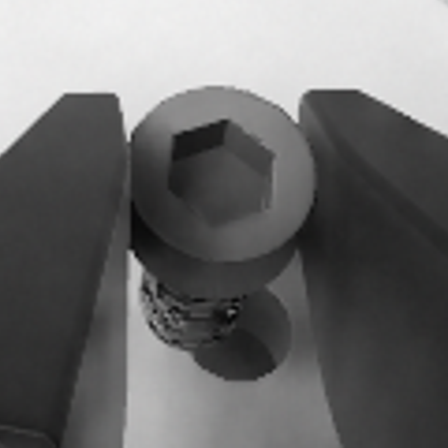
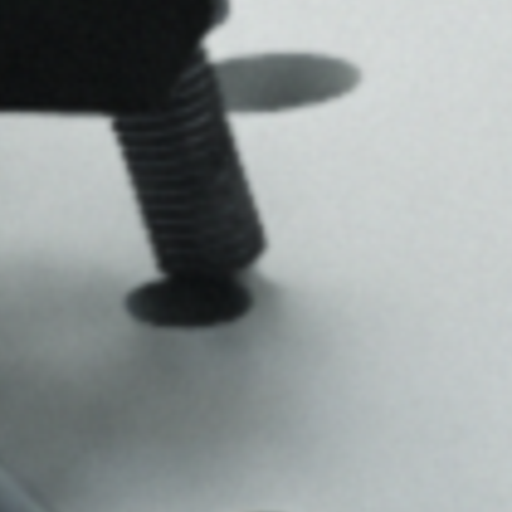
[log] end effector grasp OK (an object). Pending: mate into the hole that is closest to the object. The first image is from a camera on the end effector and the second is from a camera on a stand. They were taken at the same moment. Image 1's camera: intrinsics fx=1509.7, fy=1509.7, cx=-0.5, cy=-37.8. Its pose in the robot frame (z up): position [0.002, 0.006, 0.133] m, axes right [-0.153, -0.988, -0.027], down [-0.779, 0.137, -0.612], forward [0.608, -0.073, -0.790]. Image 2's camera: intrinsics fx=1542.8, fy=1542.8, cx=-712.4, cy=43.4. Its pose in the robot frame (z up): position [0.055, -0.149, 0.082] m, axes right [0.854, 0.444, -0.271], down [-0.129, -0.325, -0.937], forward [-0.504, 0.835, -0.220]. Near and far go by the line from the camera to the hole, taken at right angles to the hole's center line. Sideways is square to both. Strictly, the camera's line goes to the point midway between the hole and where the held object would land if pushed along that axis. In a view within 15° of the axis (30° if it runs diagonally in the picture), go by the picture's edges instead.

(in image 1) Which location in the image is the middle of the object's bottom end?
[189, 301]
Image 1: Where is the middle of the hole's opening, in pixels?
[237, 327]
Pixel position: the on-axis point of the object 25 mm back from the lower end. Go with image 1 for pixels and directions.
[216, 186]
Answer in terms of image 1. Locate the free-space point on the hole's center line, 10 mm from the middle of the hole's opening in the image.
[249, 273]
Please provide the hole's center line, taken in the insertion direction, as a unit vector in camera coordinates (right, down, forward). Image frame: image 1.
[0.03, 0.61, 0.79]
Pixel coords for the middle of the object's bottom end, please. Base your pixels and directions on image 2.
[212, 258]
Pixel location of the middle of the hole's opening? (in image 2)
[187, 300]
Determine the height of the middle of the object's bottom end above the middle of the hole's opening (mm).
1.9 mm
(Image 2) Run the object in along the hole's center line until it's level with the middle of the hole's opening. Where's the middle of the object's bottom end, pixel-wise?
[215, 278]
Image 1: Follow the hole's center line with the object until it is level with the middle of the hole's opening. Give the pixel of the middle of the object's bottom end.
[187, 310]
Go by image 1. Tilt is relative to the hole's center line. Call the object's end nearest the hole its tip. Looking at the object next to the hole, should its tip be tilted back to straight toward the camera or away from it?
Its tip should be tilted back toward the camera.
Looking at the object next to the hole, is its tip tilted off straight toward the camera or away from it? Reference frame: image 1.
Its tip is tilted off away from the camera.
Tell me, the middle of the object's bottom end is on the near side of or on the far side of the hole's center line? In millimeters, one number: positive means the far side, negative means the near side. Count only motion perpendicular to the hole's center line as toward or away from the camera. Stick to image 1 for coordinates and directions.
+0.5
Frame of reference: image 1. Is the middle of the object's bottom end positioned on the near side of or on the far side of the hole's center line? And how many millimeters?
Far side, 0.5 mm
